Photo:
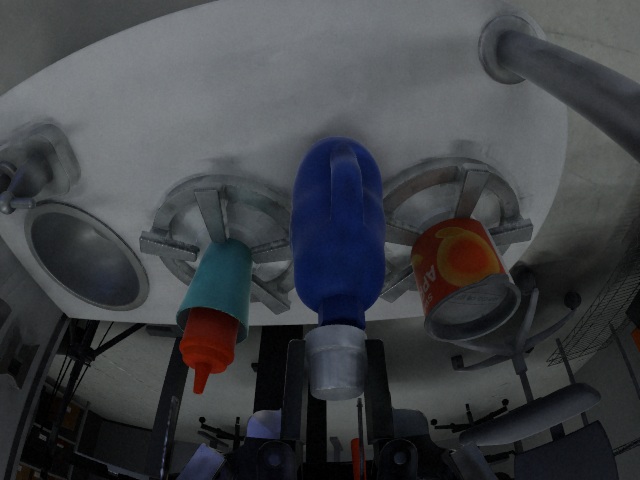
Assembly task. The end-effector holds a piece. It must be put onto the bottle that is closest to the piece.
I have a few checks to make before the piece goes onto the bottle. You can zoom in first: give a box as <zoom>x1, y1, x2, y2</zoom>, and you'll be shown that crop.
<zoom>270, 280, 410, 420</zoom>
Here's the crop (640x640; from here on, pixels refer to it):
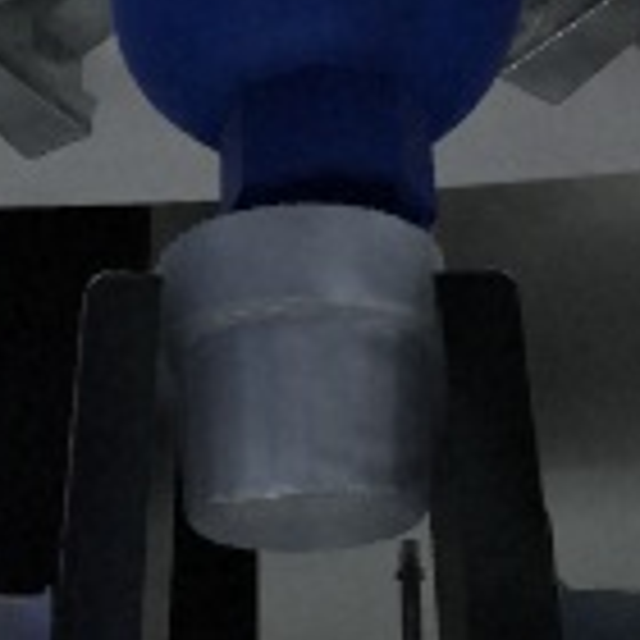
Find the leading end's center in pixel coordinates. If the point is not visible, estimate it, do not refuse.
(299, 266)
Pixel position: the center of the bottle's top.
(329, 225)
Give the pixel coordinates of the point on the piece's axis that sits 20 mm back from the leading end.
(305, 485)
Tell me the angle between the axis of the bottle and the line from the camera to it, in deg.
59 degrees
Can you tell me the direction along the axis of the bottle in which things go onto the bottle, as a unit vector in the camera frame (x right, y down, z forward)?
[0.01, -0.68, 0.73]
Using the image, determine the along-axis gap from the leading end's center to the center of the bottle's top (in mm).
5.6 mm
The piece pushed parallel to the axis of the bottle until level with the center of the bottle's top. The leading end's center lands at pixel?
(298, 211)
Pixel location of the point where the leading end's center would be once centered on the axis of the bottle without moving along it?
(331, 279)
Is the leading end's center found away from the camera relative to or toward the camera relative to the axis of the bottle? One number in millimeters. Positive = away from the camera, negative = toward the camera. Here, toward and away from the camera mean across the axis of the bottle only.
-2.6
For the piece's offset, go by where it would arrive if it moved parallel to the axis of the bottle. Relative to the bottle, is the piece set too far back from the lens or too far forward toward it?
Too far forward toward the lens, 2.6 mm.
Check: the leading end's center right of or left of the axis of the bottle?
Left
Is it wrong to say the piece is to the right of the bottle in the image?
Yes
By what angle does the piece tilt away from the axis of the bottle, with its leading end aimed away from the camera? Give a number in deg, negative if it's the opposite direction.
-4
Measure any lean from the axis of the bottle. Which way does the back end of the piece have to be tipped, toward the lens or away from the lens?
Toward the lens
